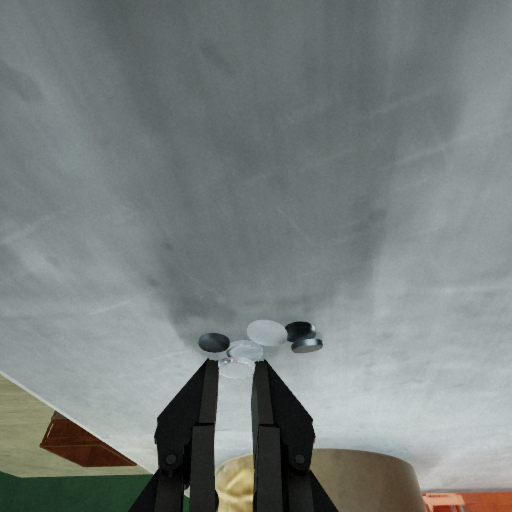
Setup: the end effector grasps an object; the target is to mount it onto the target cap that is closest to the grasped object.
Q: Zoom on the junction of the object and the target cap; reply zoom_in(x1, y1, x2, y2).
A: zoom_in(200, 290, 310, 400)
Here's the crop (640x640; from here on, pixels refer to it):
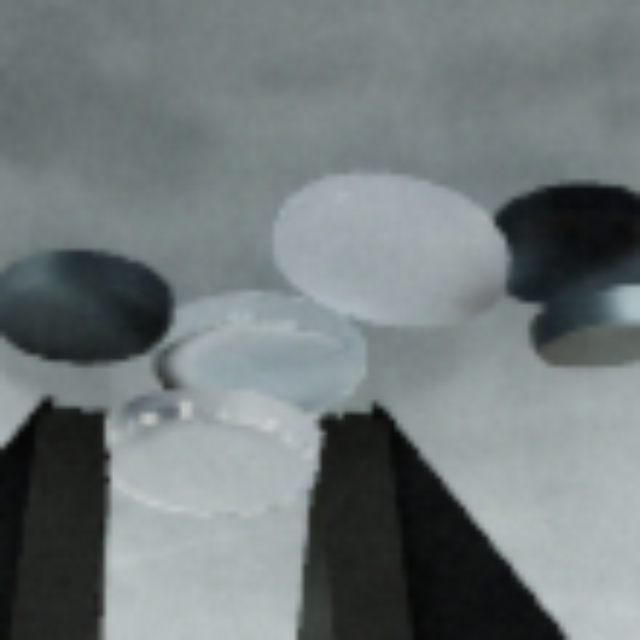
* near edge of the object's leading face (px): x=214, y=386
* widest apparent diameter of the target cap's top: 215 px
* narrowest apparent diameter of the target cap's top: 103 px

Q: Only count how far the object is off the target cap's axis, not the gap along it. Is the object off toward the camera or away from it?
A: toward

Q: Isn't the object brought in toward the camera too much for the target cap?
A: Yes
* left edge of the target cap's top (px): x=149, y=370
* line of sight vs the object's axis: 64 deg
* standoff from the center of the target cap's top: 7 mm
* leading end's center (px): x=213, y=440
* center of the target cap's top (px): x=258, y=374
